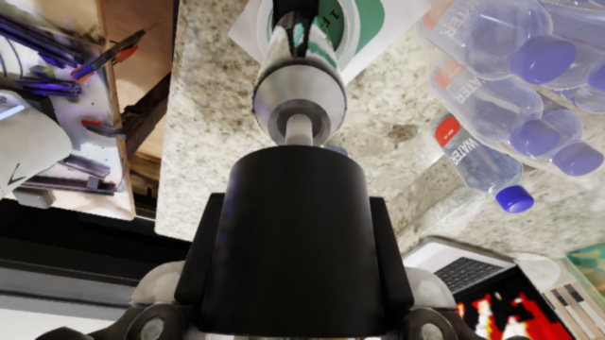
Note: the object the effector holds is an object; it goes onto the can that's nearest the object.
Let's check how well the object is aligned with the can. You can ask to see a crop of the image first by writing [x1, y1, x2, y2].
[170, 30, 410, 270]
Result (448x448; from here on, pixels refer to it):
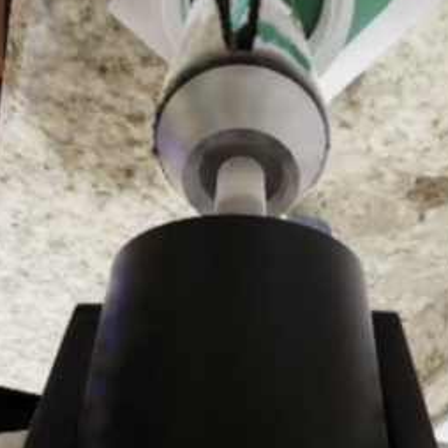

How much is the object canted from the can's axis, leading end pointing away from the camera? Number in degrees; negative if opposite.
-16

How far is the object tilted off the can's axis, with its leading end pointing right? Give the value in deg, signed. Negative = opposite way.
1

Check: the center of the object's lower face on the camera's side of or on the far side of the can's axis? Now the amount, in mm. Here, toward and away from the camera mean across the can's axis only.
far side, 4 mm
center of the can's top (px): (240, 216)
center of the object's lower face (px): (238, 288)
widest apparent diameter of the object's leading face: 254 px
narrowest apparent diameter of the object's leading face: 124 px
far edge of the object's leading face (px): (238, 336)
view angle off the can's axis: 37°
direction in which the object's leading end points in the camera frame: [0.02, -0.85, 0.53]
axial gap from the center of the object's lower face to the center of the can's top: 19 mm
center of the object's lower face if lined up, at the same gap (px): (239, 273)
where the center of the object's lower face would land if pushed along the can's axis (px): (239, 231)
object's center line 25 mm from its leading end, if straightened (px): (236, 397)
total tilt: 16°
